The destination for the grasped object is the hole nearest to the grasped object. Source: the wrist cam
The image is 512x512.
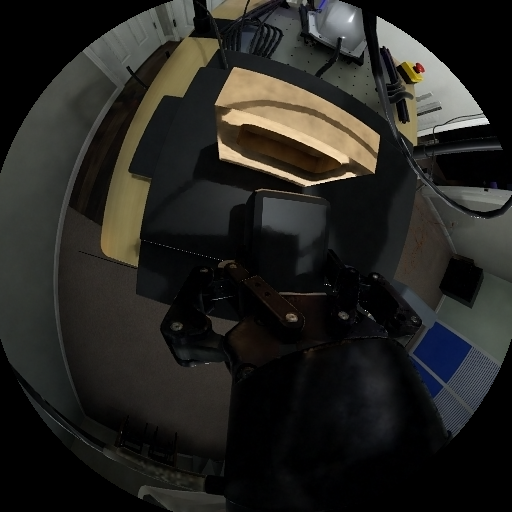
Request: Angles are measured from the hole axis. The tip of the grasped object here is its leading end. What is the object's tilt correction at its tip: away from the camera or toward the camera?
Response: The tip needs 2.9° toward the camera.
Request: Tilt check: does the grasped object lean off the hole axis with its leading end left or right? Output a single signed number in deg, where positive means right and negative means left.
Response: -13.1
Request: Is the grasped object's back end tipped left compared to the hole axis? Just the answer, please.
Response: No
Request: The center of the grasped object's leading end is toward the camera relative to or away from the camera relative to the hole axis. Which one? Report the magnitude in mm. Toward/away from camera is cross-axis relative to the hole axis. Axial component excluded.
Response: Away, 39.9 mm
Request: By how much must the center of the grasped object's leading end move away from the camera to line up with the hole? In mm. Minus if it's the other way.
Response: -39.9
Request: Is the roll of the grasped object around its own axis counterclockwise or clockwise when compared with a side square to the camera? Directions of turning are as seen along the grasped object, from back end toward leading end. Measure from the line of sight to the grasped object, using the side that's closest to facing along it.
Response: Clockwise
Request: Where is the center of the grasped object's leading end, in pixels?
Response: (288, 195)
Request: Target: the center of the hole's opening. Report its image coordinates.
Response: (286, 151)
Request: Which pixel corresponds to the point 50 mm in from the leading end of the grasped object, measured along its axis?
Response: (284, 249)
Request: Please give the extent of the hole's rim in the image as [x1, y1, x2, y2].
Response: [235, 120, 346, 174]
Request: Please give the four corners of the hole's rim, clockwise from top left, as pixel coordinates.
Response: (240, 120), (346, 165), (315, 174), (235, 145)
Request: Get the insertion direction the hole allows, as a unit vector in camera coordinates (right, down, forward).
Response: [0.28, -0.94, -0.20]
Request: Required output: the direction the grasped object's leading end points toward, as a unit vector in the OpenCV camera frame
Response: [0.06, -0.99, -0.14]
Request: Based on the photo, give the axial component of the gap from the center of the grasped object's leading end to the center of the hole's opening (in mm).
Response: 25.7 mm
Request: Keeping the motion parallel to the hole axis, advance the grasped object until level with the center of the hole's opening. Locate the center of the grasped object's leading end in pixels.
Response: (295, 170)
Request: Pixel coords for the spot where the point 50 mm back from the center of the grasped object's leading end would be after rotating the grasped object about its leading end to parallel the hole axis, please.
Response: (272, 247)
